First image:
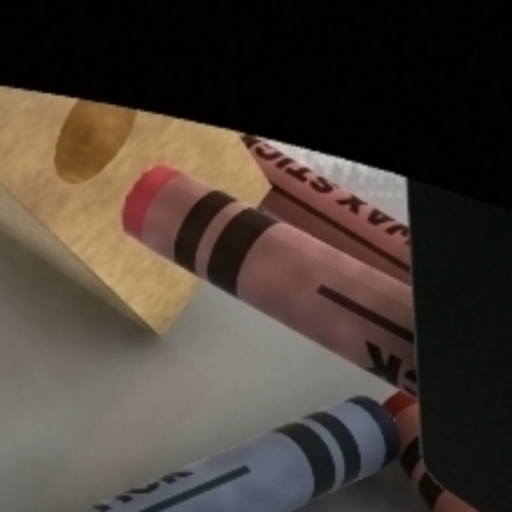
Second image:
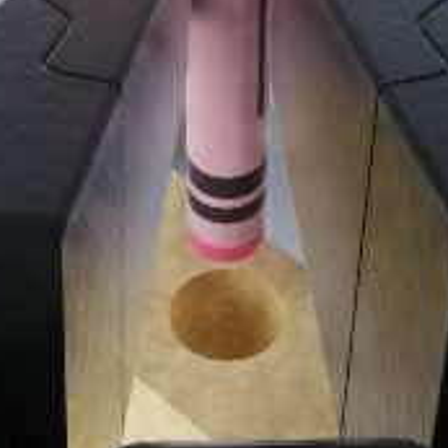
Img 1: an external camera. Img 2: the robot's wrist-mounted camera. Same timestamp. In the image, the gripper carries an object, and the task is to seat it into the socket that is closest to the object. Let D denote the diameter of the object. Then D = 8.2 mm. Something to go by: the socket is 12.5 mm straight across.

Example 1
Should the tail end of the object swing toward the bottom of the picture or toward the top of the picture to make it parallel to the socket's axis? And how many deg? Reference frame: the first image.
3° down
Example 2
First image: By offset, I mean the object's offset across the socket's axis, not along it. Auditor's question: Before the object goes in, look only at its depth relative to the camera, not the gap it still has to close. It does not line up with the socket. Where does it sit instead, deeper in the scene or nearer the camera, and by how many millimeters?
Deeper in the scene, 3 mm
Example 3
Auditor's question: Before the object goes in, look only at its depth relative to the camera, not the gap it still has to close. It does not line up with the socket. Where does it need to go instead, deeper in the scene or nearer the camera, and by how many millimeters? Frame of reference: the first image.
Nearer the camera, 3 mm
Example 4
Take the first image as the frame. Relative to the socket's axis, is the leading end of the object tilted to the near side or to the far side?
Far side
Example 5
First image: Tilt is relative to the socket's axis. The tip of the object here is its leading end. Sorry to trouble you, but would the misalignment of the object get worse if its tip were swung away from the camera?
Yes
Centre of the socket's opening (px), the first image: [97, 128]
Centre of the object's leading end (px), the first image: [144, 199]
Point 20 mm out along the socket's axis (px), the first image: [263, 225]
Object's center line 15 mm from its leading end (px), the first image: [274, 268]
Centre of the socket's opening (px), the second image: [227, 313]
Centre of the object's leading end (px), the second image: [226, 235]
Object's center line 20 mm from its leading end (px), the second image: [227, 105]
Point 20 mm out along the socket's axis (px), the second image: [230, 180]
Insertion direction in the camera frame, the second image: [-0.05, 0.83, 0.55]
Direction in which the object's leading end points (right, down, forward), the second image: [-0.05, 0.80, 0.60]
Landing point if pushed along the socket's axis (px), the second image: [225, 280]
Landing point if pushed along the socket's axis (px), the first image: [91, 166]
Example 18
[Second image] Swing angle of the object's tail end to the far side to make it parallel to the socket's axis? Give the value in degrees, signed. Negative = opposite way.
+3
